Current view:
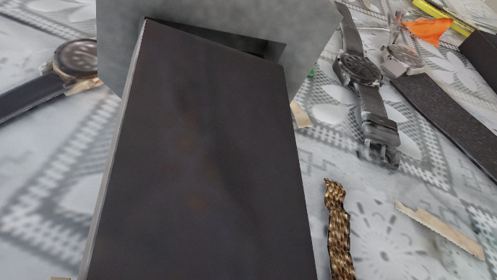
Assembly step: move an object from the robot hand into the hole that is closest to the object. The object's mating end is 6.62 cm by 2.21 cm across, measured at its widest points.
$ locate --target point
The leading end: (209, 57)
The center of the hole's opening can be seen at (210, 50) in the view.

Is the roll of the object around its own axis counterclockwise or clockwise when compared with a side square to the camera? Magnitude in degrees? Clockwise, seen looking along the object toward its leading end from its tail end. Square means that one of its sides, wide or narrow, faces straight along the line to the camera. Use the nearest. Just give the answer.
Clockwise, 22°
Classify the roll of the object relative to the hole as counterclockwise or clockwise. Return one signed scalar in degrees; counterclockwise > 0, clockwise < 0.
-11
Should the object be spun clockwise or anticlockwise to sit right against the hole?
anticlockwise
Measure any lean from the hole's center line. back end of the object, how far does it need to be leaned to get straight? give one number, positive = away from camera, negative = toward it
-10°
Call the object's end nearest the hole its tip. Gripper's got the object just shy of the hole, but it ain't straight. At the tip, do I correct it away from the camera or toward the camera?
Away
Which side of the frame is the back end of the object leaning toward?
Left
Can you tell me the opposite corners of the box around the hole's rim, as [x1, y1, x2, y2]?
[136, 15, 287, 80]
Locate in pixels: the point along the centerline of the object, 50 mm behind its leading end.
(203, 164)
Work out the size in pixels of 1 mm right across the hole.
2.1
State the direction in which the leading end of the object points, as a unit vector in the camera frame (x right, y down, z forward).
[0.05, -0.80, 0.60]
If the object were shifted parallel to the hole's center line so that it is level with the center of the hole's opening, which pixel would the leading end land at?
(209, 50)
